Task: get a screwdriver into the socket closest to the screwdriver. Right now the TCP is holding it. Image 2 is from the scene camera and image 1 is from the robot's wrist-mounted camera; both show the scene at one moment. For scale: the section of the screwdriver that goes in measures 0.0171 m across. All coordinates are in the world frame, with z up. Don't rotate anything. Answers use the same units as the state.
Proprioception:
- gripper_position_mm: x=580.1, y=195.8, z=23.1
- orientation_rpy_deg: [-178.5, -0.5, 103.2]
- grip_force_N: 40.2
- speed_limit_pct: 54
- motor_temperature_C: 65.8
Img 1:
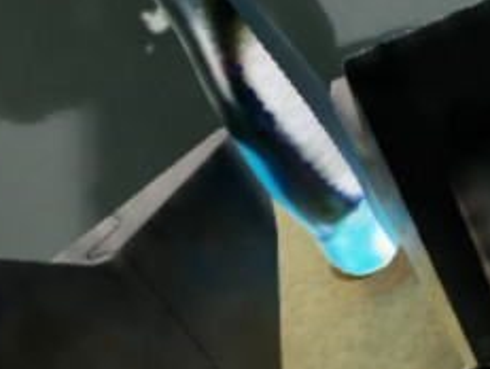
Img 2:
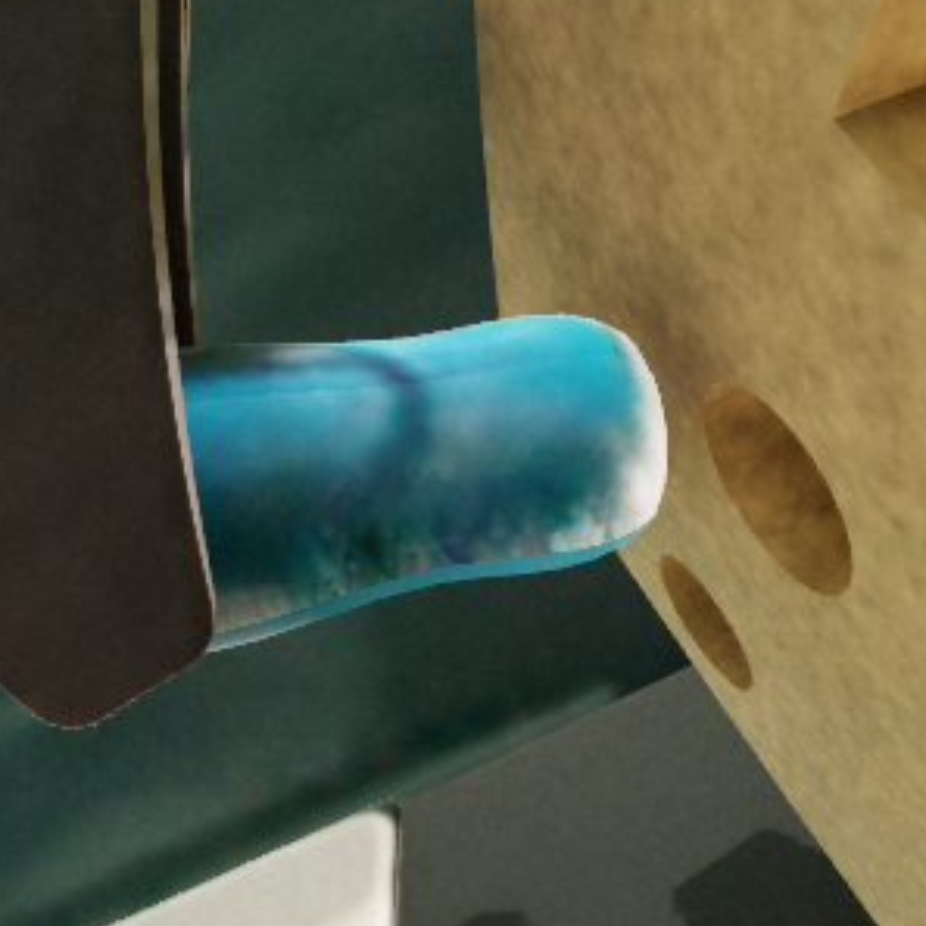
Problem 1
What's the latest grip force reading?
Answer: 40.2 N
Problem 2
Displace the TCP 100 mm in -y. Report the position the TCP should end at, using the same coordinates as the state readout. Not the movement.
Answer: x=580.1, y=95.8, z=23.1
